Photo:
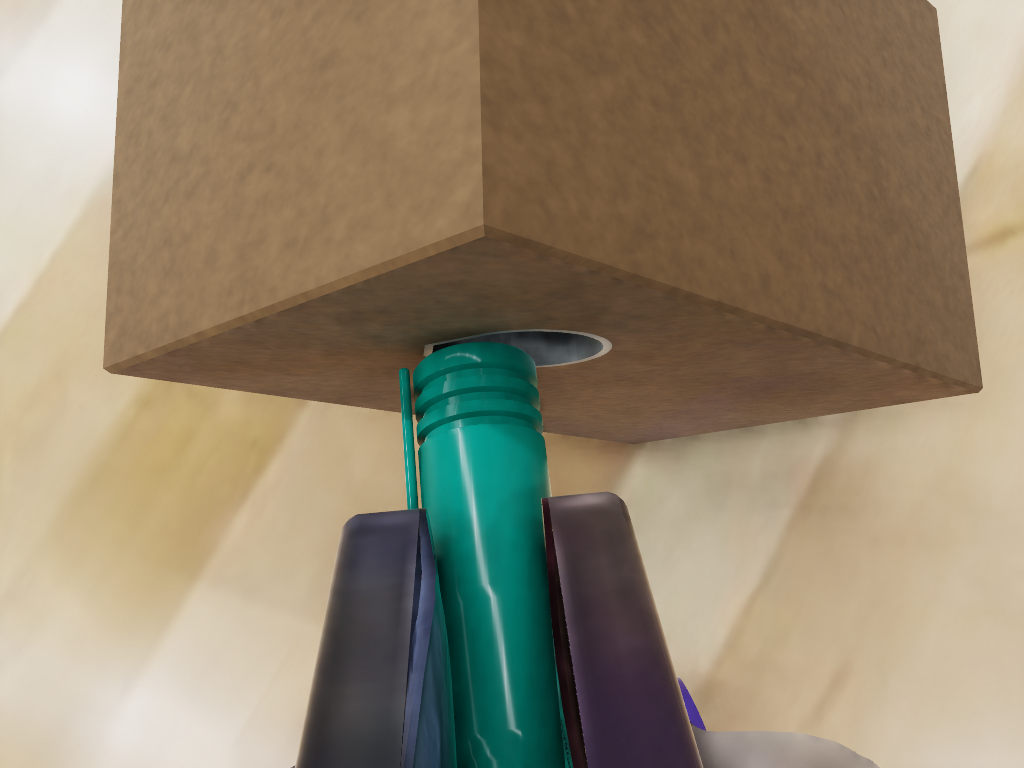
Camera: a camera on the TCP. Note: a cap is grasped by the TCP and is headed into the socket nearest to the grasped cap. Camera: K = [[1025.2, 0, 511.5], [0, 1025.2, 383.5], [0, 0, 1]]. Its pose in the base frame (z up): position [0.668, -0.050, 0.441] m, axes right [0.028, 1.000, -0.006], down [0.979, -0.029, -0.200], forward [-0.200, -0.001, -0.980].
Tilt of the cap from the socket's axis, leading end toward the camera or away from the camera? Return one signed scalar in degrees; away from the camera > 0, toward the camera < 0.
13

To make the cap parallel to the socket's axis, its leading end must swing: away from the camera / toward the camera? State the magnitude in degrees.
13° toward

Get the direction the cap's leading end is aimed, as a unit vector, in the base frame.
[-0.97, -0.09, -0.22]

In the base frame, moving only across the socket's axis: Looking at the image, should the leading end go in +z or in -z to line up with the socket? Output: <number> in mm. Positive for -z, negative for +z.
1.3

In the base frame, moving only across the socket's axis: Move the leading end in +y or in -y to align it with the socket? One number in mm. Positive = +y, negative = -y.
5.0

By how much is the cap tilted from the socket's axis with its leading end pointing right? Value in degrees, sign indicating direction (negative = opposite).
-5

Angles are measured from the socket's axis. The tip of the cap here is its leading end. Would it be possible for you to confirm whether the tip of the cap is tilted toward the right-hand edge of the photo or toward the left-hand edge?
It is tilted toward the left-hand edge.

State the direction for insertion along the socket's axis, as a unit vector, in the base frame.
[-1.00, 0.00, 0.00]

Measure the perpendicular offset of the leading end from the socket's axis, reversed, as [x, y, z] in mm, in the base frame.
[0.0, 5.0, -1.3]
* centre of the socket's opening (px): (517, 350)
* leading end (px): (466, 368)
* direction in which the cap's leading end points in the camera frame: [-0.11, -0.91, 0.41]
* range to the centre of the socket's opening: 10.2 cm
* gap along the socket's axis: 2.0 mm
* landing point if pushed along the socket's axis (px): (465, 348)
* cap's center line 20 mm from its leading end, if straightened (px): (470, 576)
